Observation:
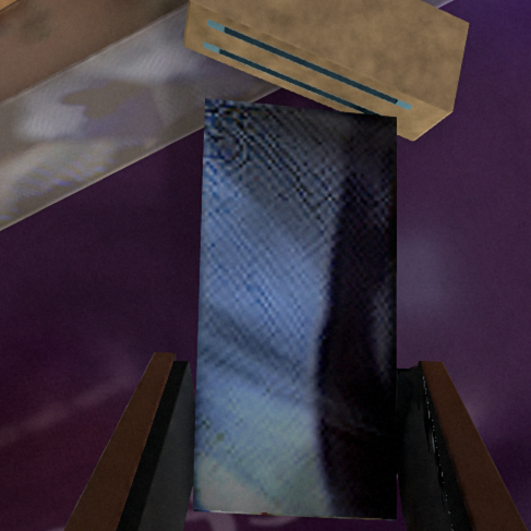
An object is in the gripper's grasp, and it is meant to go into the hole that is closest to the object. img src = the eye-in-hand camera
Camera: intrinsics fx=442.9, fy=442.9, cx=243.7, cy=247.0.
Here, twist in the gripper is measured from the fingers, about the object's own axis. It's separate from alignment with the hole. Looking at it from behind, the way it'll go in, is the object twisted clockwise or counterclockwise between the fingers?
clockwise

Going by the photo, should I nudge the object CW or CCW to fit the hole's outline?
Nudge it 8° CW.

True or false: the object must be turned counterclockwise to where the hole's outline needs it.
False

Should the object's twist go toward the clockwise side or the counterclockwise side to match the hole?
clockwise

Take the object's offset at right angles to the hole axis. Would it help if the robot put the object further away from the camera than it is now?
Yes

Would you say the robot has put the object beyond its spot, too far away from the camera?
No

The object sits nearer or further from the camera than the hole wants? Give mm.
Nearer, 0.6 mm.

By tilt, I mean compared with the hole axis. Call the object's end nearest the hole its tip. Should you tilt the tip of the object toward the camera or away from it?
away

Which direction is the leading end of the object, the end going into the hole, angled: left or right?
left

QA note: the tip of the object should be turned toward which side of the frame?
Right
